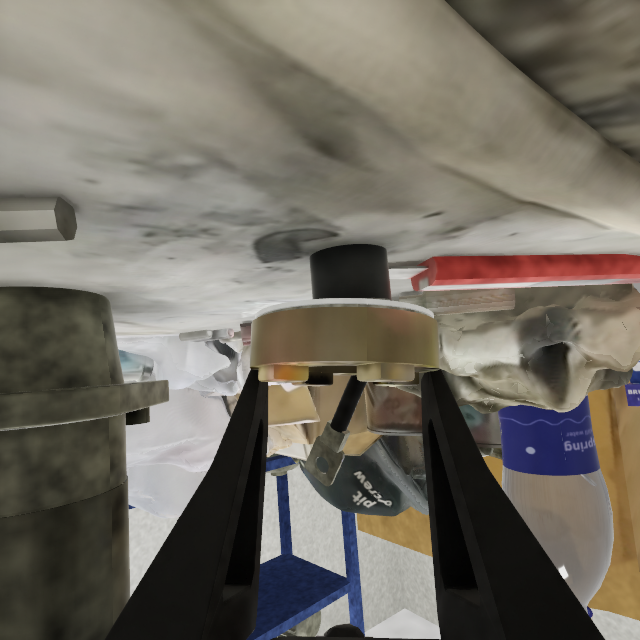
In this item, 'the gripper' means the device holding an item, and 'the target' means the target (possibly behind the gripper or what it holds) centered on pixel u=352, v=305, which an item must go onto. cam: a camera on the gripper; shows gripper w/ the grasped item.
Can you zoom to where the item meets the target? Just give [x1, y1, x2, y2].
[180, 190, 530, 540]
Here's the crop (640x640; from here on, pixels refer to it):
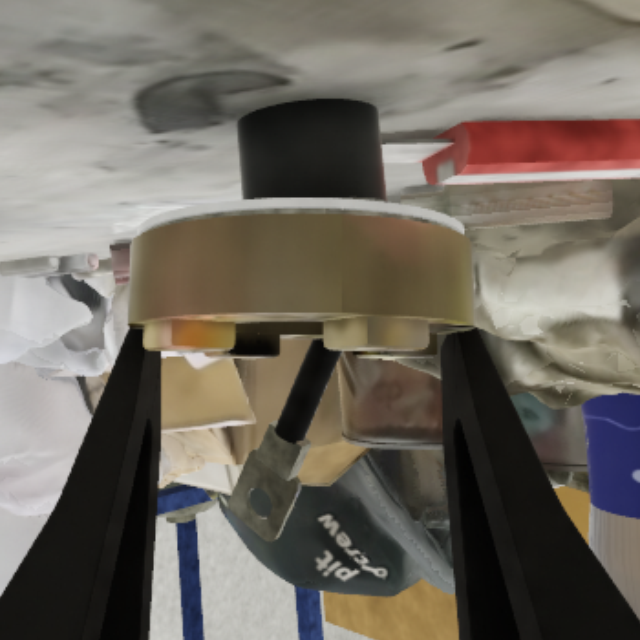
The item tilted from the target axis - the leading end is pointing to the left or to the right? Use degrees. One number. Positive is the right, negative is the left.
4.6
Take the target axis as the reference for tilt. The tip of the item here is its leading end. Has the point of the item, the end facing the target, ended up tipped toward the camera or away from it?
Away from it
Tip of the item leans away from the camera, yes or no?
Yes
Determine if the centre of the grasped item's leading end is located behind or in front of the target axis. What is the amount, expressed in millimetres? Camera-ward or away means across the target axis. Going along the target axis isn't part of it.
Can't tell exactly from this view: probably between 19.0 mm in front and 8.0 mm in front. I'd look again from closer, or from another side.
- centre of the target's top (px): (314, 210)
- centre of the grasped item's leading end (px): (299, 236)
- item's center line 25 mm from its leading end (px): (299, 392)
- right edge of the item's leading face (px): (461, 235)
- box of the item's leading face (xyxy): [137, 197, 464, 261]
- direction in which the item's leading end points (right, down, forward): [0.01, -0.98, 0.19]
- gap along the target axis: 6.0 mm
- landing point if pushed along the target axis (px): (296, 200)
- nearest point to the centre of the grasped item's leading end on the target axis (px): (317, 243)
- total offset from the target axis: 13.9 mm
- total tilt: 6.7°
